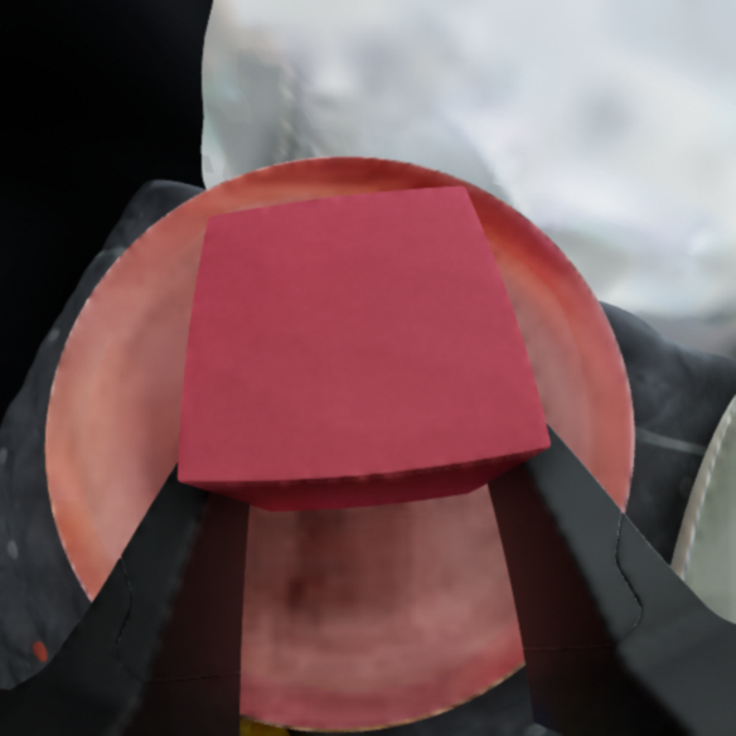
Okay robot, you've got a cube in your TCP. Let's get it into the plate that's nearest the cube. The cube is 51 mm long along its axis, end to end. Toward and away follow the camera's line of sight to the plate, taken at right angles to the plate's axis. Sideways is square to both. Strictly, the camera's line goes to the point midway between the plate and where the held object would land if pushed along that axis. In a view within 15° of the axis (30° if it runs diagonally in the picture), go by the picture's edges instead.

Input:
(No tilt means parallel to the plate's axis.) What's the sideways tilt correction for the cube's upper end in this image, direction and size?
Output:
Left, 2°

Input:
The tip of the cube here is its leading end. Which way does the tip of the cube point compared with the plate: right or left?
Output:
Left

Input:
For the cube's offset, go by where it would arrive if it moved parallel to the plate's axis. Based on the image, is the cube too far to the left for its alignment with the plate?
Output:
No

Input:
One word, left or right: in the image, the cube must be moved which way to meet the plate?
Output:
left

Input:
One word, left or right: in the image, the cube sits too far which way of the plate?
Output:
right

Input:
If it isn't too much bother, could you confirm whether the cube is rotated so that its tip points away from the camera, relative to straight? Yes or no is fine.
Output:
No

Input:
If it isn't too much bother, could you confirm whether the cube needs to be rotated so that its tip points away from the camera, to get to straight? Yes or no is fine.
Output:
Yes

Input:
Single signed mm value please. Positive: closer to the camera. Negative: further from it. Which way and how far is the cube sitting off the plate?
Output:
10.8

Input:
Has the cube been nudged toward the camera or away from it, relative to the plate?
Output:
Toward it

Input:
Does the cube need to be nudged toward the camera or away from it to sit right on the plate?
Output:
Away from it
